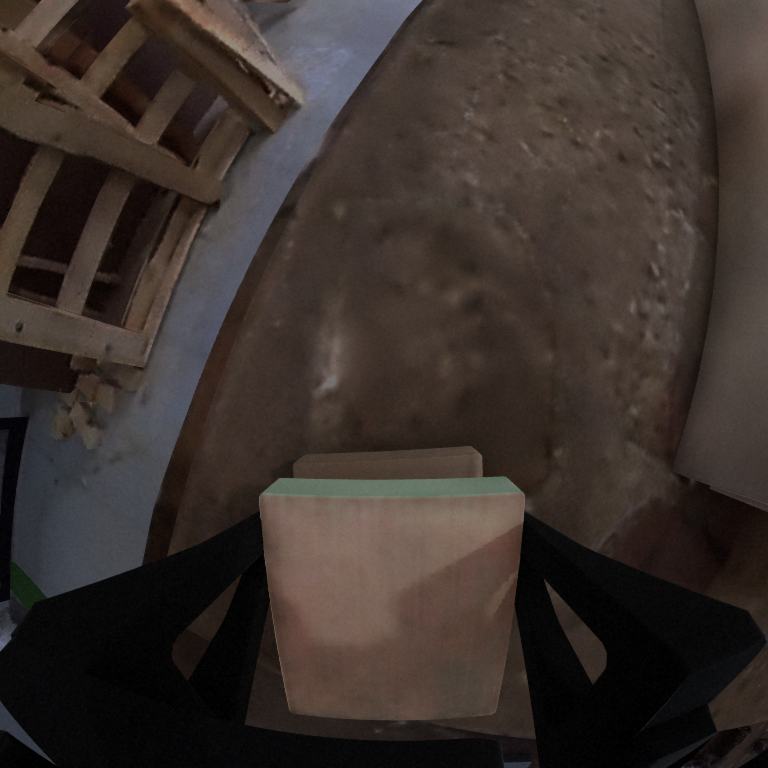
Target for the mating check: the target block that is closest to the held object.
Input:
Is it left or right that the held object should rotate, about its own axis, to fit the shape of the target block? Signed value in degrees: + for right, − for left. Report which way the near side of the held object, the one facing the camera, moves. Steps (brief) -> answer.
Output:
Across its leading end, its midline runs from (286, 595) to (499, 595)
Matched to the target block, that would run from (287, 599) to (499, 591)
So it's rolled about 3° right
Answer: -3
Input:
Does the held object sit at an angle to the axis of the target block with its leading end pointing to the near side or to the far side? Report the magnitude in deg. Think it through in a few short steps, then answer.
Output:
Leading end at (392, 600)
10 mm back along its center line: (392, 617)
If it were straight, that would be at (392, 617)
The difference has a component of 0.3 px to the far side
At about 2.6 px/mm, that's 0.3 / 2.6 = 0.1 mm
Its rear end leans asin(0.1 / 10) = 1° that way, so its leading end points to the near side
Answer: near side, 1 degree
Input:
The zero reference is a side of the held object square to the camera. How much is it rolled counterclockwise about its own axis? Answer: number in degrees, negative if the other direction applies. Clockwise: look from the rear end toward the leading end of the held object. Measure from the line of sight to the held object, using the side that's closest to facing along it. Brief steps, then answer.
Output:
Across its leading end, its midline runs from (286, 595) to (499, 595)
Square to the camera, that would run from (286, 594) to (499, 597)
So it's rolled about 1° counterclockwise
Answer: 1
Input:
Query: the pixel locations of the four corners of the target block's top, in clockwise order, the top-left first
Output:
(290, 461), (483, 451), (480, 641), (314, 647)
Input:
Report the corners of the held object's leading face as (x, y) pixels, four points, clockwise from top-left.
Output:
(276, 476), (508, 475), (487, 683), (299, 683)
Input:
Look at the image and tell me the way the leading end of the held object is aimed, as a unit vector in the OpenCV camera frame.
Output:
[0.03, -0.02, 1.00]
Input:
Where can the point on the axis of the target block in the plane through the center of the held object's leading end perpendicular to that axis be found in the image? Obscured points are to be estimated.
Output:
(391, 599)
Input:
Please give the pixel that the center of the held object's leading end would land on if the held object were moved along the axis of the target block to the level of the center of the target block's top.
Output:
(393, 565)
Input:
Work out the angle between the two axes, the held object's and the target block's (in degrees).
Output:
1 degree
